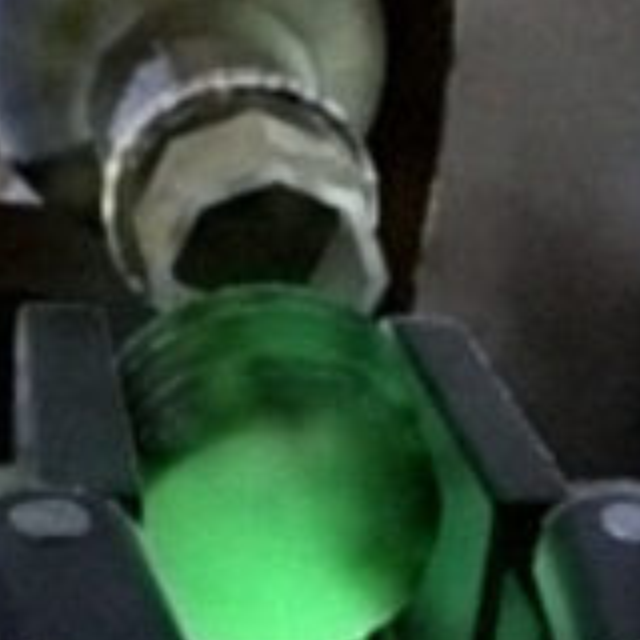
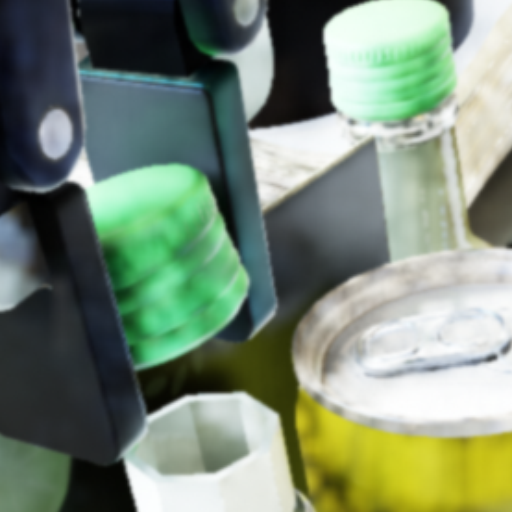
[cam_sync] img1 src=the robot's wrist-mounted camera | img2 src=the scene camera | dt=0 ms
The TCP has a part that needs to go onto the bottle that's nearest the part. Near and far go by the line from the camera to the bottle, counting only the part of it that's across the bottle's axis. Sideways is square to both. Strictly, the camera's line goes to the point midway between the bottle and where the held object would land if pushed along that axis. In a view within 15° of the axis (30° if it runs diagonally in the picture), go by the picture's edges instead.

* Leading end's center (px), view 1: (250, 407)
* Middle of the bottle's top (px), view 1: (268, 280)
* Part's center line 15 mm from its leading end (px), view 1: (275, 531)
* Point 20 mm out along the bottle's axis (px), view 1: (306, 381)
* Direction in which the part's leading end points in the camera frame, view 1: [0.02, -0.55, 0.84]
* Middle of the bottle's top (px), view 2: (200, 435)
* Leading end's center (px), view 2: (158, 327)
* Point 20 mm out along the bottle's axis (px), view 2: (168, 301)
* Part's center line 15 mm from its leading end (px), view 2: (113, 222)
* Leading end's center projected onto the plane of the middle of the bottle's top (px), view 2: (179, 415)
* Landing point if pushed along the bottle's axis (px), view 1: (229, 336)

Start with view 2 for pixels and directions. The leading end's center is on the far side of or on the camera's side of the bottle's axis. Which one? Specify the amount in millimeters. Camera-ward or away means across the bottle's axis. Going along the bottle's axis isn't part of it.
Far side, 5.8 mm

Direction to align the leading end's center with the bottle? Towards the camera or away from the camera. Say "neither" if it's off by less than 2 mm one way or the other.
Towards

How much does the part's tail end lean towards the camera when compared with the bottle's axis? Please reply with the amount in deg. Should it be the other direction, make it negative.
-7.5

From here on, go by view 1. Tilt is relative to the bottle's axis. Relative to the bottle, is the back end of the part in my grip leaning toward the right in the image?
No
